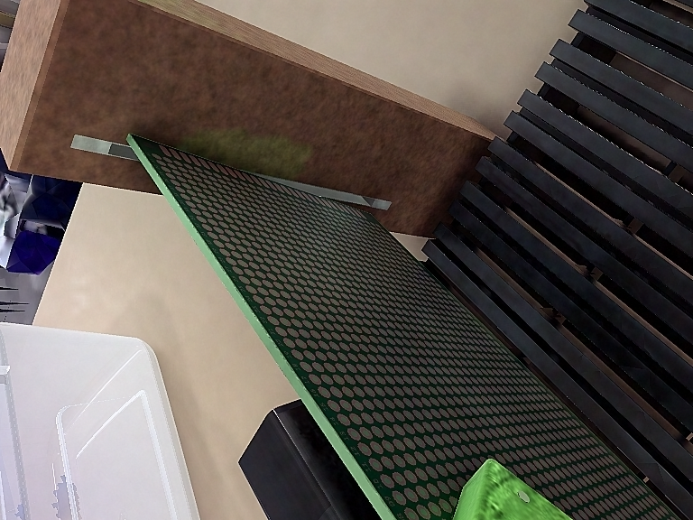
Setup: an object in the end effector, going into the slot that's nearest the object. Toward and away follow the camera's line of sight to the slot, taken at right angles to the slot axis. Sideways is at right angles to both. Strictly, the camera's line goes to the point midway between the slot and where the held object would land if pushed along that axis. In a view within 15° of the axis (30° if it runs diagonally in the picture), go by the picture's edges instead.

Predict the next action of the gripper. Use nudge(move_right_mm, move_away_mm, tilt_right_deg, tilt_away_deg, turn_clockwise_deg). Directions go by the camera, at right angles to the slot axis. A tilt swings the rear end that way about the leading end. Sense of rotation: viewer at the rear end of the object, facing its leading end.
nudge(-0.6, -1.6, -1, 0, -6)
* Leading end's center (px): [270, 183]
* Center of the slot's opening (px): [265, 180]
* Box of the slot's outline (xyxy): [107, 143, 375, 206]
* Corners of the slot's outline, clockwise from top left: [111, 143], [375, 199], [371, 206], [107, 153]
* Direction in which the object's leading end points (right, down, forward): [-0.54, -0.60, 0.59]
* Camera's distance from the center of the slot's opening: 15.9 cm
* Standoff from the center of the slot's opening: 0.0 cm
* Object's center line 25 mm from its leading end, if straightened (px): [319, 240]
